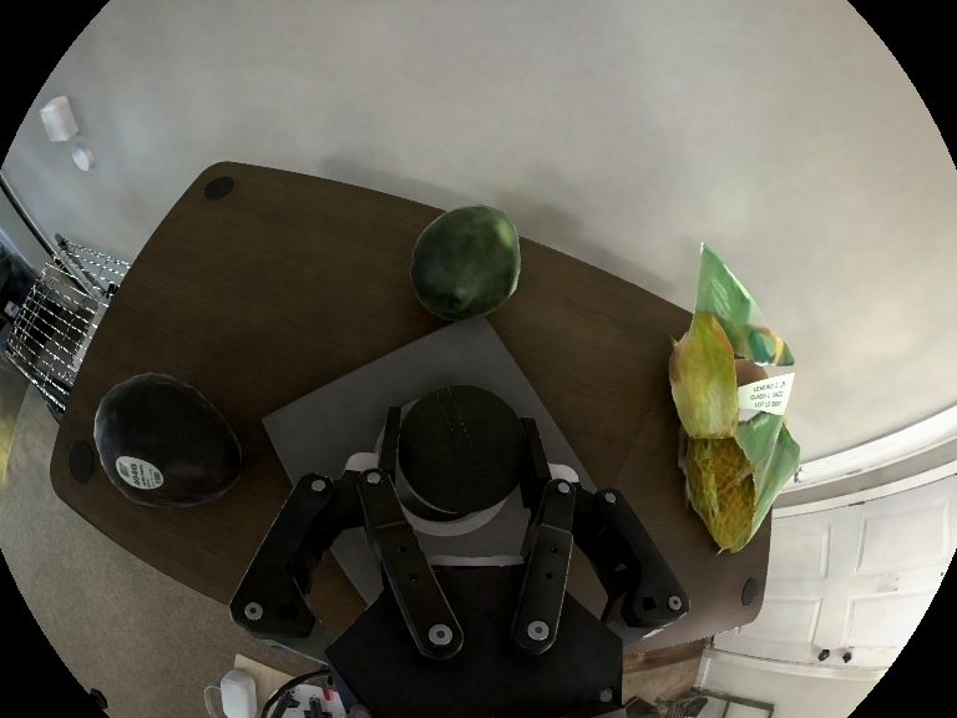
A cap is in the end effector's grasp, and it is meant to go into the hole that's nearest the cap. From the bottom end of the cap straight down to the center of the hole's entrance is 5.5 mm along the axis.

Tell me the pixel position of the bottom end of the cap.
(457, 455)

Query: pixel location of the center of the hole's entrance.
(446, 464)

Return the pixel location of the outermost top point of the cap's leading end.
(457, 399)

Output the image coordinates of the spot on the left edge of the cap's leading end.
(398, 452)

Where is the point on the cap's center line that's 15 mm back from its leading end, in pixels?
(462, 449)

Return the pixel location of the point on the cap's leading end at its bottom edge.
(457, 513)

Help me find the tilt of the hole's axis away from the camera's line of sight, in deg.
12

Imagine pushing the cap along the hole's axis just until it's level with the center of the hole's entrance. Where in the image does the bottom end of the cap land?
(454, 456)

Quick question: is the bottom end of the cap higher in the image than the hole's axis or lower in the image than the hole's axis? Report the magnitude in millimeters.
4.2 mm higher

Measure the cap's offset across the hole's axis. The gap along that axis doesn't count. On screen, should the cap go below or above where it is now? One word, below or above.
below

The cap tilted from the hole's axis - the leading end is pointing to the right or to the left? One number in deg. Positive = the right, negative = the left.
+5

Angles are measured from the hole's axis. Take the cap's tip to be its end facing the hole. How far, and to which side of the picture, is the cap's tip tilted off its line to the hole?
5° to the right

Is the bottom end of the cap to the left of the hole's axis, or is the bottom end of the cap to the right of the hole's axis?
right
